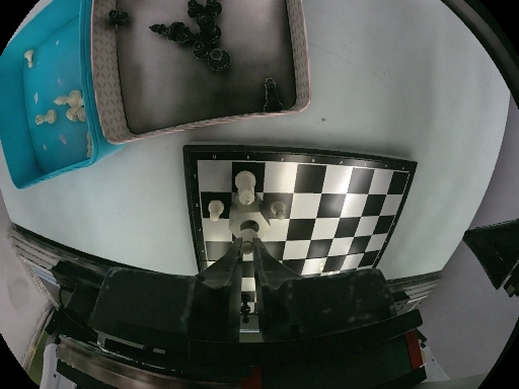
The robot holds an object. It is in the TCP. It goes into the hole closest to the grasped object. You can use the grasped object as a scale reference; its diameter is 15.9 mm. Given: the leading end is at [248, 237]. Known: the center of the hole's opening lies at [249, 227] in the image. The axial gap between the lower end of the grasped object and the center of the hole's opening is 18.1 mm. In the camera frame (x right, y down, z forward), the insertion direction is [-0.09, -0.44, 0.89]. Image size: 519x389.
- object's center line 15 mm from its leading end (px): [247, 245]
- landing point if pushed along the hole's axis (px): [247, 224]
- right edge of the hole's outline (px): [259, 227]

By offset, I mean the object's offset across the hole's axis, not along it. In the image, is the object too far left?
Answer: Yes

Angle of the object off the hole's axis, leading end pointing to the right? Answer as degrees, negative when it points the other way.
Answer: 4
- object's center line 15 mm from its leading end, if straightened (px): [249, 250]
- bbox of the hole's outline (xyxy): [240, 220, 259, 235]

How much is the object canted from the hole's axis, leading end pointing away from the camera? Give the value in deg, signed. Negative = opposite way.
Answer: 17

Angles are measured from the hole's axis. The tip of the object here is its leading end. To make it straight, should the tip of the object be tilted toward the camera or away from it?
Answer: The tip should be tilted 17° toward the camera.

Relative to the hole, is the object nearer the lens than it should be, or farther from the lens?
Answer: Nearer
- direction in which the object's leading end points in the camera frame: [0.00, -0.17, 0.98]
